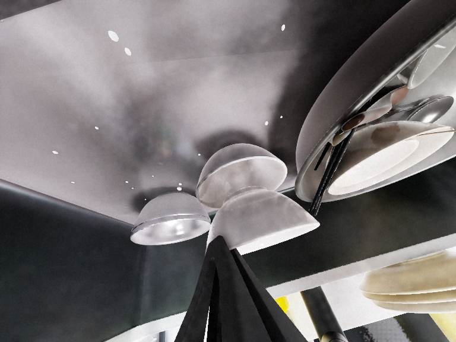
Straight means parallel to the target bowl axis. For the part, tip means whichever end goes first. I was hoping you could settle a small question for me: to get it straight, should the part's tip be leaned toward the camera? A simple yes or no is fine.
No

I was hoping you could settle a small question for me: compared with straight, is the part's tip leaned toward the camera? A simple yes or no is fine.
Yes
